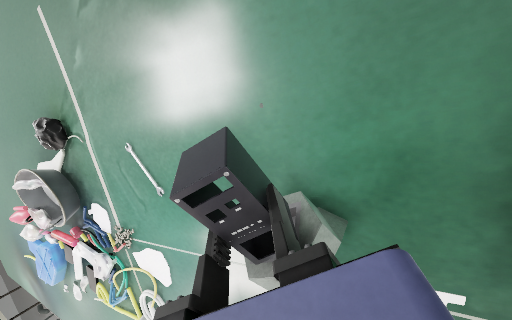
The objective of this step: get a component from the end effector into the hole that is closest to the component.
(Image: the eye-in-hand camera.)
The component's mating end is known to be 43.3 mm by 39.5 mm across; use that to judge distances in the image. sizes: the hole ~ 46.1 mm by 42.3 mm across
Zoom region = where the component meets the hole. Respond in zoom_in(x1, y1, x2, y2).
zoom_in(90, 70, 340, 320)
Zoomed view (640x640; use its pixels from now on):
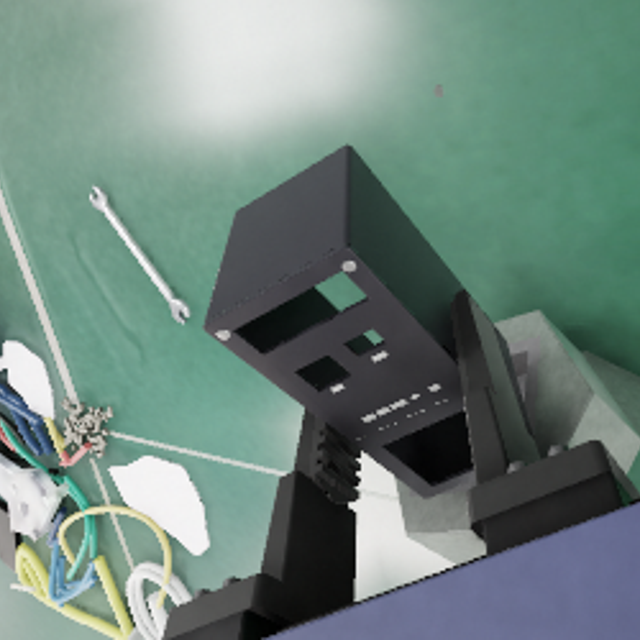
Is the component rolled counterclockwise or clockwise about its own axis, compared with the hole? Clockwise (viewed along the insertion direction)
Counterclockwise
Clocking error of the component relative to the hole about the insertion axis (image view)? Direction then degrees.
CCW 19 deg
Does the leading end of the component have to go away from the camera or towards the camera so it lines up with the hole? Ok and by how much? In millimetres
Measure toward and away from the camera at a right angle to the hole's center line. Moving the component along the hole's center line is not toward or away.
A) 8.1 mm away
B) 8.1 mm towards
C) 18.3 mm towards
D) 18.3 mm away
D
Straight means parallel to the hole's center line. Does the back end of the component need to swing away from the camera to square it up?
Yes
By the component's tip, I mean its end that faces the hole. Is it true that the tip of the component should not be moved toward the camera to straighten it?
No
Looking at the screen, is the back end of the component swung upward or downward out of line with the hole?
upward
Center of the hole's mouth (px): (476, 414)
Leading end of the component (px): (469, 416)
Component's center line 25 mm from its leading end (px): (431, 378)
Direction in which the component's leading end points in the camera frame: [0.51, 0.65, 0.56]
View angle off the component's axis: 40 deg
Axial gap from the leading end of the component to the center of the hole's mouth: 19.4 mm
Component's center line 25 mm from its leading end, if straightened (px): (422, 379)
